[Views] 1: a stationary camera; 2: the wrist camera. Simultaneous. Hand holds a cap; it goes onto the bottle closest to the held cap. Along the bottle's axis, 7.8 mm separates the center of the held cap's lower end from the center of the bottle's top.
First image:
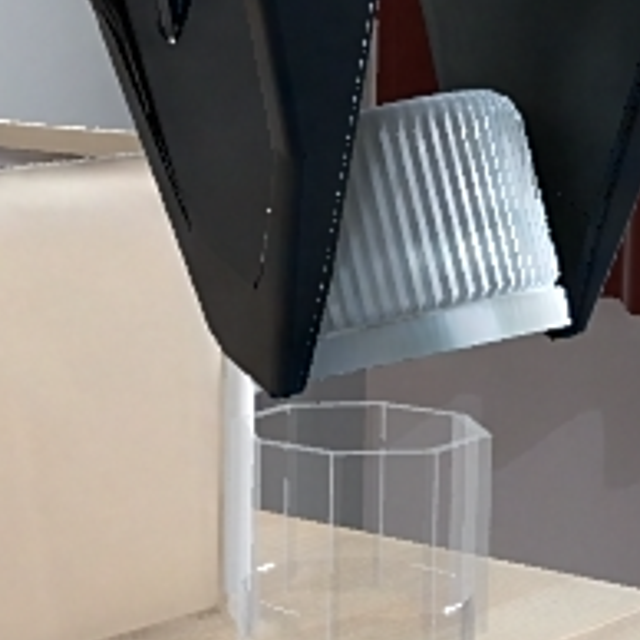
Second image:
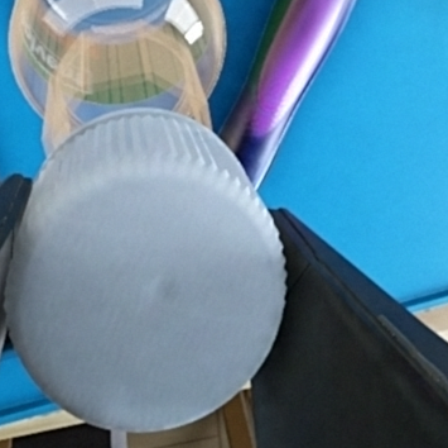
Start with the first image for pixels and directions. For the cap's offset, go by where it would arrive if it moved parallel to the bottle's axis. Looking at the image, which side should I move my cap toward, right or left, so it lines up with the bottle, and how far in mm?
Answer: Left, 5 mm

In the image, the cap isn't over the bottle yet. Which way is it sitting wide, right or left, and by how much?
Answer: Right, 5 mm

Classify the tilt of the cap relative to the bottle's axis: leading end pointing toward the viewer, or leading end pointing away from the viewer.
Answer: toward

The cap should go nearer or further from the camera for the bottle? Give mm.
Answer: Further, 4 mm.

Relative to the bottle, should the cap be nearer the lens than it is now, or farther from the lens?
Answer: Farther

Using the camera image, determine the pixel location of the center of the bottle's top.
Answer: (358, 427)

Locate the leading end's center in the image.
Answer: (409, 359)

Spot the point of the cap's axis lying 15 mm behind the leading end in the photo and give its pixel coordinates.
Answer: (376, 212)

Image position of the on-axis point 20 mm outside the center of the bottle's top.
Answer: (362, 232)

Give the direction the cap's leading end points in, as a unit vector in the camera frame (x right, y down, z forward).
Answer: [0.21, 0.98, -0.05]

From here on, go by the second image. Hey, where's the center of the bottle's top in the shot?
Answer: (132, 151)

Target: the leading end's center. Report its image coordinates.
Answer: (140, 217)

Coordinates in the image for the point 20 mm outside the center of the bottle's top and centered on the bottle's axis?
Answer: (142, 241)

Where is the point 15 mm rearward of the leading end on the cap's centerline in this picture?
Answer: (146, 264)

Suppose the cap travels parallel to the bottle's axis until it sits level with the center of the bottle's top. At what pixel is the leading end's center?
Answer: (136, 185)

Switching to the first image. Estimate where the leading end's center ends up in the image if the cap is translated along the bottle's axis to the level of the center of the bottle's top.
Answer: (408, 436)

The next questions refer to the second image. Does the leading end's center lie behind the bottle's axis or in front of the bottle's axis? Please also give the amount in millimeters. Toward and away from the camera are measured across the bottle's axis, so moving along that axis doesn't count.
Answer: 6 mm behind

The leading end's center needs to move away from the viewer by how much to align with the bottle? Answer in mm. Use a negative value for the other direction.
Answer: -6
